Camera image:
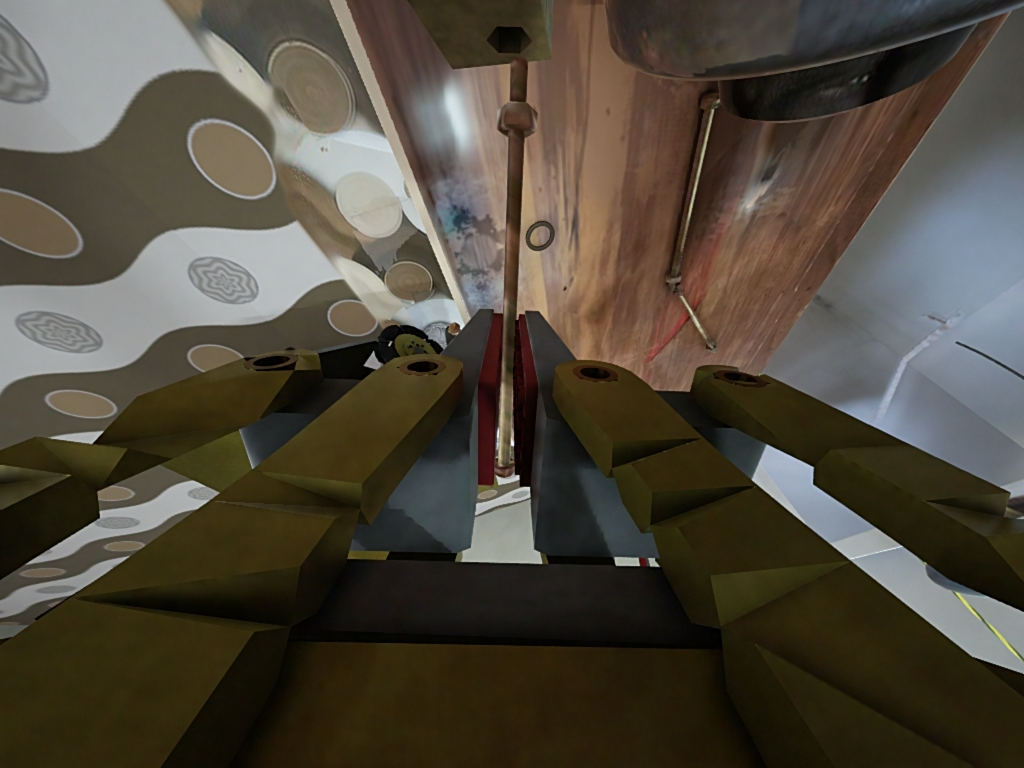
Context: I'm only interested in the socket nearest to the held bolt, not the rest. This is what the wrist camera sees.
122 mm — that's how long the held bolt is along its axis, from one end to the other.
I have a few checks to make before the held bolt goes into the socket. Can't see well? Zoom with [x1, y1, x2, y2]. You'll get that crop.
[360, 0, 660, 300]
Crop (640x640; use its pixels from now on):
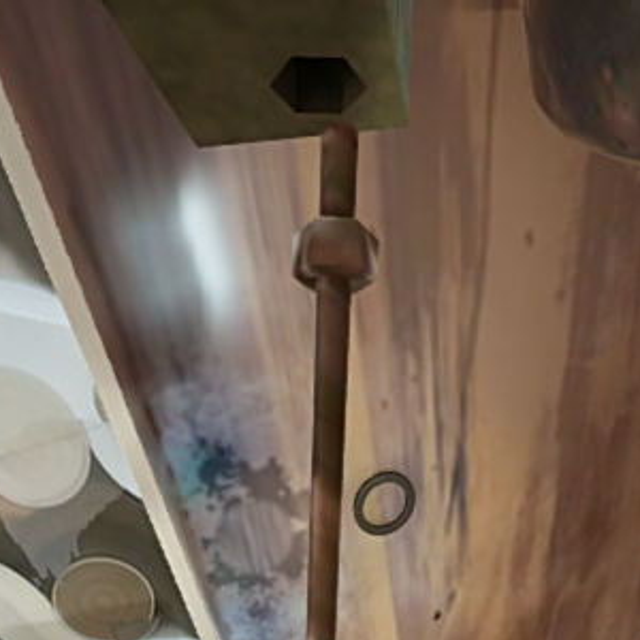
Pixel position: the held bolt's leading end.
(339, 133)
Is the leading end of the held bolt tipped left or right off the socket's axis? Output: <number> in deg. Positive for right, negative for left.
1
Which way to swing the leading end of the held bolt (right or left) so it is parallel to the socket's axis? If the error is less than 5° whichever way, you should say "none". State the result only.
none
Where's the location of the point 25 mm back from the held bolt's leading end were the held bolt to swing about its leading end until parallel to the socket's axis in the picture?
(334, 374)
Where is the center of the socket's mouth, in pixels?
(318, 86)
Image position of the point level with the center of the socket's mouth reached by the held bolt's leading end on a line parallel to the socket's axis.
(340, 82)
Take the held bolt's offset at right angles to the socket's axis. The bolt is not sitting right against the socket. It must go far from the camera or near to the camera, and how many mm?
Far from the camera, by 1 mm.
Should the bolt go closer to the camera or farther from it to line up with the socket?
Farther
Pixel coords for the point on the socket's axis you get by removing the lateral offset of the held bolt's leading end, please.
(317, 137)
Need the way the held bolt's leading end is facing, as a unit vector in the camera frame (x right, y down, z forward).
[0.04, -0.95, -0.32]
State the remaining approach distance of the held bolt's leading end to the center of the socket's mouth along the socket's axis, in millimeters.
5 mm
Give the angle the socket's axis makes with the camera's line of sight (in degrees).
63
